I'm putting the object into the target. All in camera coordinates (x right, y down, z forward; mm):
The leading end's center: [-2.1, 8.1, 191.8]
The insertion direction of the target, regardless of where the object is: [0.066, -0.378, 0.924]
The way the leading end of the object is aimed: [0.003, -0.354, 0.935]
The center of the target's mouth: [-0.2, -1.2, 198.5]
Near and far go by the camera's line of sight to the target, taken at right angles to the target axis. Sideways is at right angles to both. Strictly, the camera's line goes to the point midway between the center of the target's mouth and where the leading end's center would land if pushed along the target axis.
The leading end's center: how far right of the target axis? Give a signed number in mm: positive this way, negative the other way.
-0.2
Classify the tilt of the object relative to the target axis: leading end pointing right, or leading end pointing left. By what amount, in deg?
left, 3°
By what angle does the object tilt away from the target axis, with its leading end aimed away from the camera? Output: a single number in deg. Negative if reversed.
+2
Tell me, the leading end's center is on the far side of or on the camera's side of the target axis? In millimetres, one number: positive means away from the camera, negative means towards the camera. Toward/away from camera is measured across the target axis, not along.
+6.1
